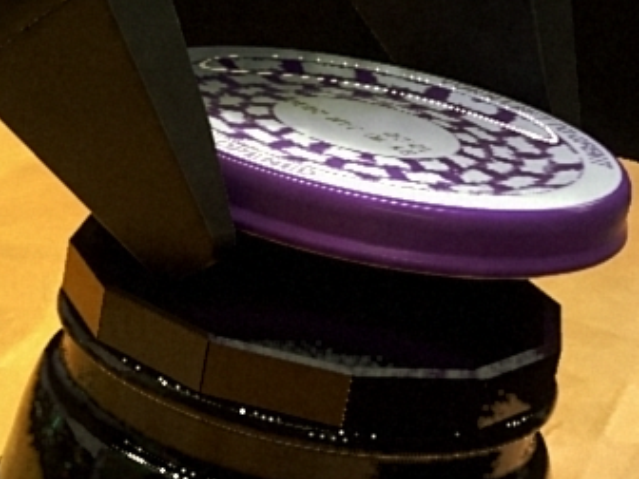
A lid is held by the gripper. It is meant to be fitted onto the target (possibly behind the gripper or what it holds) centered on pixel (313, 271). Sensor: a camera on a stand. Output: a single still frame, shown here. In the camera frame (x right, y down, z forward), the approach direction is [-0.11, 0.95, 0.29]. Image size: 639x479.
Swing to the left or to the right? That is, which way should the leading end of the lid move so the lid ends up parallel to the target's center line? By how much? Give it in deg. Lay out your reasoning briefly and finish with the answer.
Leading end at (354, 174)
10 mm back along its center line: (371, 102)
If it were straight, that would be at (369, 101)
The difference has a component of 1.9 px to the right
At about 8.04 px/mm, that's 1.9 / 8.04 = 0.2 mm
Its back end leans asin(0.2 / 10) = 1° that way, so its leading end points to the left
=> 1° right
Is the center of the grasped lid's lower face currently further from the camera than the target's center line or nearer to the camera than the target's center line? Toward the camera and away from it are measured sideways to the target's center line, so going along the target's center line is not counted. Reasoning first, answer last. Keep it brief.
Leading end at (354, 174), target at (313, 271)
Gap along the axis ≈ 8.4 mm
Pushed straight on, it lands at (343, 235)
Its miss has a component of 40.8 px further from the camera
Scale that way ≈ 2.55 px/mm
Offset = 40.8 / 2.55 = 16.0 mm
=> Further
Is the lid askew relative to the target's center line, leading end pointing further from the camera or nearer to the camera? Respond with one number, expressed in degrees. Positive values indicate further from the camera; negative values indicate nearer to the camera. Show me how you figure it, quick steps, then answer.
Leading end at (354, 174)
10 mm back along its center line: (371, 102)
If it were straight, that would be at (369, 101)
The difference has a component of 0.1 px nearer to the camera
At about 1.91 px/mm, that's 0.1 / 1.91 = 0.1 mm
Its back end leans asin(0.1 / 10) = 1° that way, so its leading end points further from the camera
=> 1
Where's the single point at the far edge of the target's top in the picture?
(329, 199)
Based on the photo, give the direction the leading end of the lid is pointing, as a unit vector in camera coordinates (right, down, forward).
[-0.13, 0.94, 0.30]
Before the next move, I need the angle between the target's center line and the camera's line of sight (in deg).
70
